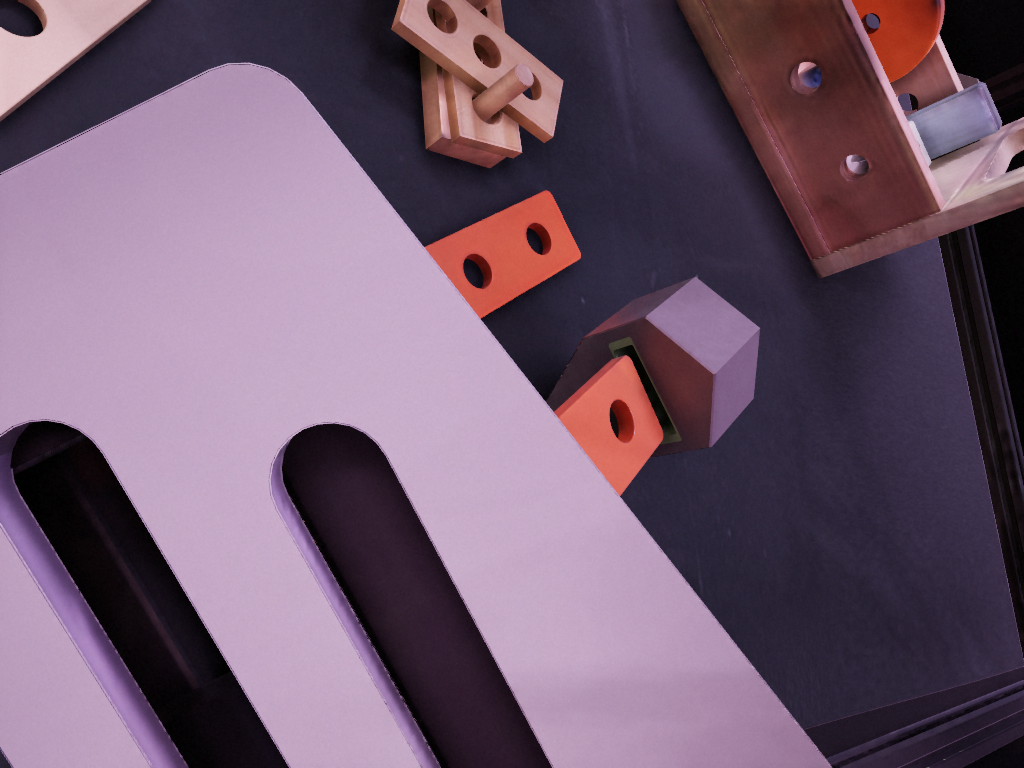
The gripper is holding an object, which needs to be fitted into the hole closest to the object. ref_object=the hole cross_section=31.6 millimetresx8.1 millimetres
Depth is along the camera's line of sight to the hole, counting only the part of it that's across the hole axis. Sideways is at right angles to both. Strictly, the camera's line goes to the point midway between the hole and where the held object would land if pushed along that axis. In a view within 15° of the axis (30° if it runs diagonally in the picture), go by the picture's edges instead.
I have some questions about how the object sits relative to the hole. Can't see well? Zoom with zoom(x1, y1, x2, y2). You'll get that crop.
zoom(520, 260, 700, 440)
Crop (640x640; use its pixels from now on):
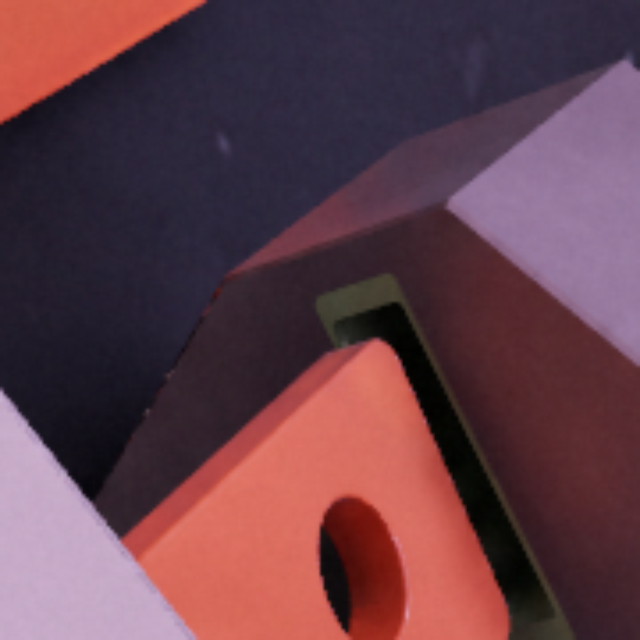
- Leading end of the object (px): (425, 486)
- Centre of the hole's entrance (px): (443, 470)
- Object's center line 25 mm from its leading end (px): (303, 618)
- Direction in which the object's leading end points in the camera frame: [0.51, -0.40, 0.76]
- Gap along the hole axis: 5 mm
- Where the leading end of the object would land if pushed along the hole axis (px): (455, 457)

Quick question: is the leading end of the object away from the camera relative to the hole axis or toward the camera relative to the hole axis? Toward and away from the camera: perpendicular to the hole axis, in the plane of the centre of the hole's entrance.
Toward

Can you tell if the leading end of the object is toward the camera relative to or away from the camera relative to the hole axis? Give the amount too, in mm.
Toward, 2 mm

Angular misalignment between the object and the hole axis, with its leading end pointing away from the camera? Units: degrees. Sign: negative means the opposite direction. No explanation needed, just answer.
8.2

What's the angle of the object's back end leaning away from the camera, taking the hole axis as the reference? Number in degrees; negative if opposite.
-8.2

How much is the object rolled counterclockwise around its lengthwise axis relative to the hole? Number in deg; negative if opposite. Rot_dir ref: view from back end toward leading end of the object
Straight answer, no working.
-2.7

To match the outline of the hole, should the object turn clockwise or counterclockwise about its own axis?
Counterclockwise
